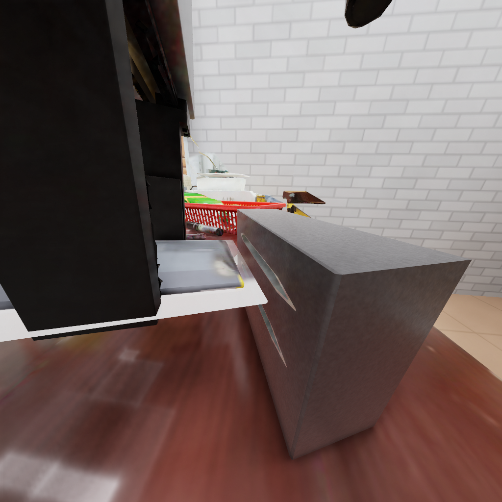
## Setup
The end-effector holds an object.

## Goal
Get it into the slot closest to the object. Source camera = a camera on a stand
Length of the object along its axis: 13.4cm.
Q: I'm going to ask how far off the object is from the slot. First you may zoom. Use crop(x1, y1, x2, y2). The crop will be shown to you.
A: crop(150, 180, 340, 370)
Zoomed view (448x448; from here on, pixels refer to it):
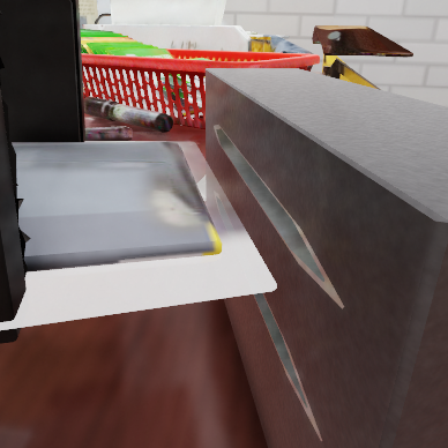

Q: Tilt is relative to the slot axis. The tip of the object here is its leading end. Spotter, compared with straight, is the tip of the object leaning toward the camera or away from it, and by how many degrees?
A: Away from the camera, 3.3°

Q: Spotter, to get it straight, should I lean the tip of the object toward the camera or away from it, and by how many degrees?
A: Toward the camera, 3.3°

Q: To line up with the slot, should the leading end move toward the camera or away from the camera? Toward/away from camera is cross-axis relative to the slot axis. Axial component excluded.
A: Toward

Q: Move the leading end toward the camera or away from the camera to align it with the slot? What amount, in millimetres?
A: Toward, 5.3 mm

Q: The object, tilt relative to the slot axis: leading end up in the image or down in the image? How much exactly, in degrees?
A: Down, 0.9°
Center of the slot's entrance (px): (247, 173)
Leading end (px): (222, 185)
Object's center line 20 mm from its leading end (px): (143, 190)
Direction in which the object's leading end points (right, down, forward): [0.96, -0.04, 0.29]
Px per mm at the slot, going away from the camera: 1.0
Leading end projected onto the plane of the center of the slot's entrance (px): (242, 184)
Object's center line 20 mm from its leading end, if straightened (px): (143, 191)
